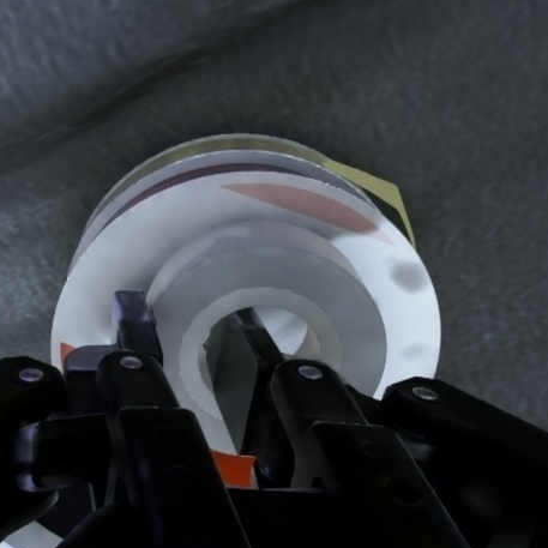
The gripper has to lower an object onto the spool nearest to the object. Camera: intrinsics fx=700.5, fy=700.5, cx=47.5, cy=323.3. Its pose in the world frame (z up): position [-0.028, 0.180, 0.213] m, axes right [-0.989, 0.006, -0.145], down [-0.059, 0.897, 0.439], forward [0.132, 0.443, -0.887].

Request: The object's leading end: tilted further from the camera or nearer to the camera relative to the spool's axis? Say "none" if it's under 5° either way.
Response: none

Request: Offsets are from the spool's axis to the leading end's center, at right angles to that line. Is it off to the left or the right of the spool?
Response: right

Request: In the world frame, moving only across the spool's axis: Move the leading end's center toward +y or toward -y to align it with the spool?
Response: +y

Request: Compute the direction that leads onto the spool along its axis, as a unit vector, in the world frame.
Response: [0.00, 0.00, -1.00]

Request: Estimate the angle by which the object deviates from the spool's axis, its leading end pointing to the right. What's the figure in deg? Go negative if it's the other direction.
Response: 1.0

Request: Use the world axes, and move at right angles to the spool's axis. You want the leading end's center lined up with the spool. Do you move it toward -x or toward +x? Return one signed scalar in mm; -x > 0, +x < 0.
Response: -2

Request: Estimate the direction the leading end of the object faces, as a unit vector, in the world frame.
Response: [-0.02, 0.01, -1.00]

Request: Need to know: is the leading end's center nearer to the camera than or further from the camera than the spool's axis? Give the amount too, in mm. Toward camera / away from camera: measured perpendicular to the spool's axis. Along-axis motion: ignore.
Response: nearer, 11 mm

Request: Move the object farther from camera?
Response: Yes

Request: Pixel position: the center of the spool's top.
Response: [236, 359]

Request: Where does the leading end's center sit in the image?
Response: [251, 324]

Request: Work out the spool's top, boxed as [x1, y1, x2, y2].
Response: [51, 173, 441, 507]

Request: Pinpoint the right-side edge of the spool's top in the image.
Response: [442, 319]

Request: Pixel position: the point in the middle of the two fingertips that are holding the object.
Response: [177, 329]

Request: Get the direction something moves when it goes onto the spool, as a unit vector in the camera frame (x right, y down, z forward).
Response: [0.14, -0.44, 0.89]

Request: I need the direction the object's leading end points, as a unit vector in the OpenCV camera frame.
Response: [0.17, -0.43, 0.89]

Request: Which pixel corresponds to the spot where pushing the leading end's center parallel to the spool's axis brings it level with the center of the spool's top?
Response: [250, 319]

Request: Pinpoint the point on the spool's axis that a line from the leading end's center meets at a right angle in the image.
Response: [237, 365]

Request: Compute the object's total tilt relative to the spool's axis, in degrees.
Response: 1.5°
